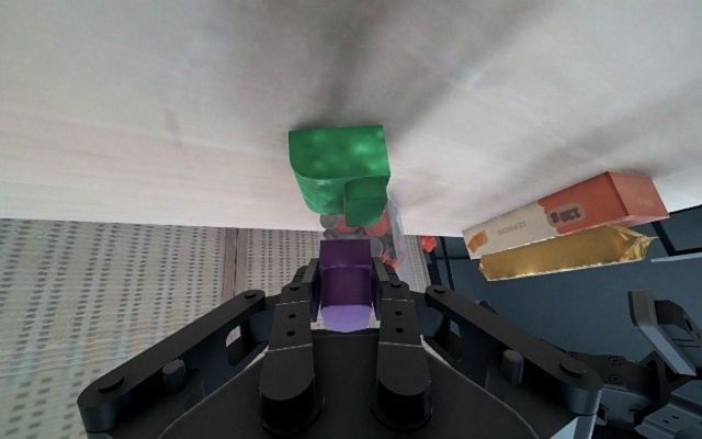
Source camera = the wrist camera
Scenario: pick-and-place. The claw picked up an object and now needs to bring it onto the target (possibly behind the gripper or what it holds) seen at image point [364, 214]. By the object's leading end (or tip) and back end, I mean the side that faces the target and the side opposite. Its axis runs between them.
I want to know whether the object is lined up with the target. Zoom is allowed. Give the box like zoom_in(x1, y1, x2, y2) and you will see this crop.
zoom_in(270, 170, 460, 360)
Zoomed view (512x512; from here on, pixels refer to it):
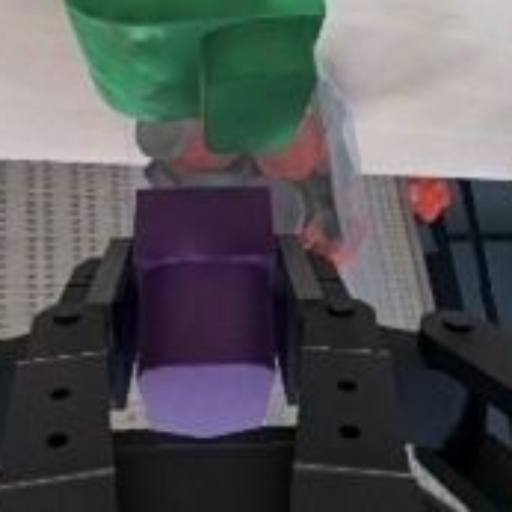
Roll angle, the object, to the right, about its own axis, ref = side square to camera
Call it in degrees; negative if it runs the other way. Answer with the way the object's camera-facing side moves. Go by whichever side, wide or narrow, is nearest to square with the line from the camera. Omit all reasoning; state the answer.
0
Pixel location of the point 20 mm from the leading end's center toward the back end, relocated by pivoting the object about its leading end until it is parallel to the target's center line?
(211, 331)
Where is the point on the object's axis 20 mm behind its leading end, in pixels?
(205, 325)
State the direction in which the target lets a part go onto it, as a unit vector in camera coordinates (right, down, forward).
[-0.10, -0.94, 0.33]
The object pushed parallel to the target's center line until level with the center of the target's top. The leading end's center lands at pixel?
(193, 137)
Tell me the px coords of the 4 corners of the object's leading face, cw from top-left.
(135, 187), (270, 184), (255, 299), (154, 302)
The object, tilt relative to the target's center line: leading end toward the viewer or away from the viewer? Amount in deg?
19 deg away
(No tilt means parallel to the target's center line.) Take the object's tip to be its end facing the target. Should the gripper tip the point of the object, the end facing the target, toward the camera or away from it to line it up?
Toward the camera
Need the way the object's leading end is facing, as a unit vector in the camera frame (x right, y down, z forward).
[-0.03, -0.79, 0.61]
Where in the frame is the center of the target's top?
(255, 120)
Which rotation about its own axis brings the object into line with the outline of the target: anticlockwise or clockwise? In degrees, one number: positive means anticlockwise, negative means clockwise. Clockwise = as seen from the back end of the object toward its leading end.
0
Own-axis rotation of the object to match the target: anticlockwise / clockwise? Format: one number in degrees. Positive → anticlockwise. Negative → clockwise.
0
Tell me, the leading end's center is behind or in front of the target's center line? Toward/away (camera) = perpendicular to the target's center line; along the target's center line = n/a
behind
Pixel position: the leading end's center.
(204, 252)
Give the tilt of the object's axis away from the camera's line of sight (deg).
63
